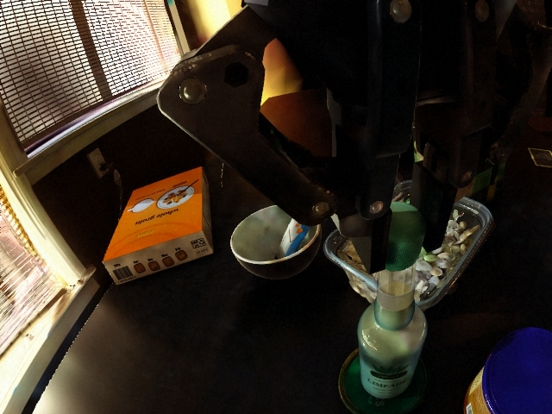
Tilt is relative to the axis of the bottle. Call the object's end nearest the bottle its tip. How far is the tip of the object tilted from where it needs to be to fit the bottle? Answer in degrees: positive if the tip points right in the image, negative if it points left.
-6°
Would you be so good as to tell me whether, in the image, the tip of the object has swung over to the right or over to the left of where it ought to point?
It has swung 6° over to the left.
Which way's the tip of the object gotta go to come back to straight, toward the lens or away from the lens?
Toward
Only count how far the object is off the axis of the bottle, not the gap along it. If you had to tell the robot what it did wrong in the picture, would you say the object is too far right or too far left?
I'd say it's too far left.
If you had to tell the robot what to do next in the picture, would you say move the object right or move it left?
I'd say move it right.
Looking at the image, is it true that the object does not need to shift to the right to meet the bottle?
No
